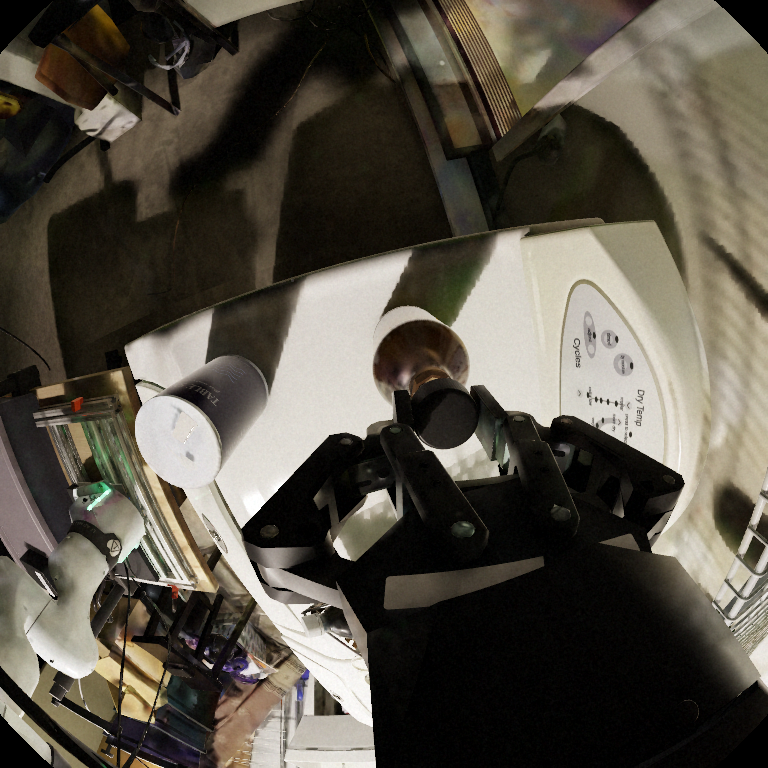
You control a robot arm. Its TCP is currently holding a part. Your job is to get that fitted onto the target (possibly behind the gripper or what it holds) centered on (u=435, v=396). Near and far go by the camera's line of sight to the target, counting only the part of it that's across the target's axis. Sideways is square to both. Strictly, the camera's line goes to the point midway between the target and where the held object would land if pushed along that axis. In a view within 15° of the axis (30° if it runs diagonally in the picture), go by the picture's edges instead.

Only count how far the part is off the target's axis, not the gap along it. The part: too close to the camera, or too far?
Too close
